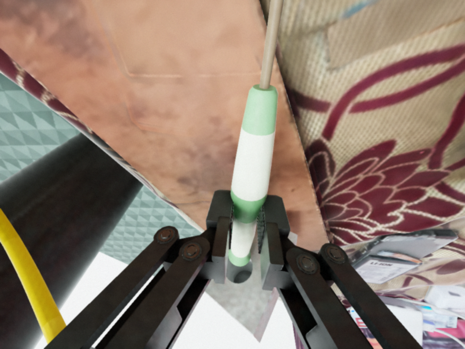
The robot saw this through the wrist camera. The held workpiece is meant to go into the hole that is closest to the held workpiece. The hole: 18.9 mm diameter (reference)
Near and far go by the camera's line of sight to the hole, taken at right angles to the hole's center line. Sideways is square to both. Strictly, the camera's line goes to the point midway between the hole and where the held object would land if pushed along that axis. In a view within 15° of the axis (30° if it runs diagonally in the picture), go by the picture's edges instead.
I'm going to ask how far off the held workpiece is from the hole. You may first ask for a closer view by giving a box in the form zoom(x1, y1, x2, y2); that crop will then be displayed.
zoom(180, 200, 280, 300)
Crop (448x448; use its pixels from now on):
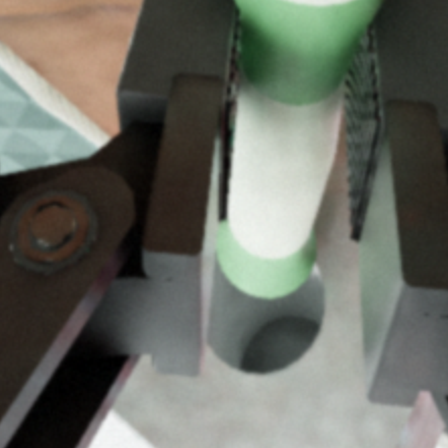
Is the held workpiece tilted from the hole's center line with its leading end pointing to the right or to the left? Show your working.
Leading end at [265, 248]
50 mm back along its center line: [293, 57]
If it were straight, that would be at [190, 44]
The difference has a component of 88.5 px to the right
At about 9.5 px/mm, that's 88.5 / 9.5 = 9.3 mm
Its back end leans asin(9.3 / 50) = 11° that way, so its leading end points to the left
=> Left
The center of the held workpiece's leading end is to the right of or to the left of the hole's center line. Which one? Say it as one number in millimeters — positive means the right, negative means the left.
3.4
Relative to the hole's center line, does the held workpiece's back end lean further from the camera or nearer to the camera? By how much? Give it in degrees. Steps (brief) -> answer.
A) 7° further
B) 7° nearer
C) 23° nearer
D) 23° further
Leading end at [265, 248]
50 mm back along its center line: [293, 57]
If it were straight, that would be at [190, 44]
The difference has a component of 45.8 px nearer to the camera
At about 7.7 px/mm, that's 45.8 / 7.7 = 5.9 mm
Its back end leans asin(5.9 / 50) = 7° that way, so its leading end points further from the camera
=> B
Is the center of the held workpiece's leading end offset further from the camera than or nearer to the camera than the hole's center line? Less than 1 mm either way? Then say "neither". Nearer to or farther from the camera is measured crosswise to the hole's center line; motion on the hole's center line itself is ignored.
Further
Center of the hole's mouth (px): [260, 299]
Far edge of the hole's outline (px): [238, 239]
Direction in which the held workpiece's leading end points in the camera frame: [-0.03, 0.73, 0.69]
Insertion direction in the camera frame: [0.19, 0.74, 0.64]
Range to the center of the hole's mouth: 12.4 cm
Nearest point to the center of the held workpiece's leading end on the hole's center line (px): [257, 291]
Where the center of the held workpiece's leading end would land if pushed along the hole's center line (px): [268, 256]
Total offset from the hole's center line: 6.1 mm
